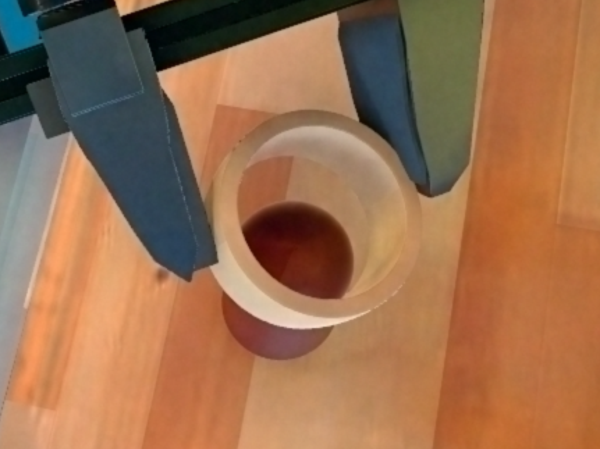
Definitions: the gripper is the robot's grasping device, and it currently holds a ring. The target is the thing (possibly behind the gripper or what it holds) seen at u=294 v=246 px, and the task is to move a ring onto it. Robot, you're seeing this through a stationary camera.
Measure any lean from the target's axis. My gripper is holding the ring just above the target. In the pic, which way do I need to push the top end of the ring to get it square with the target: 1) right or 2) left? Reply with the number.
2

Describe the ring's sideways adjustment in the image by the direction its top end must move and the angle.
Left, 16.2°

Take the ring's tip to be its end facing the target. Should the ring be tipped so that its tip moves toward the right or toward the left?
Its tip should move toward the right.

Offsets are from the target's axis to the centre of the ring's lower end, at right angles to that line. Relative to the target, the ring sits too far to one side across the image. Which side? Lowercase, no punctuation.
left

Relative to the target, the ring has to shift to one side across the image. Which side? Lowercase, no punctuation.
right
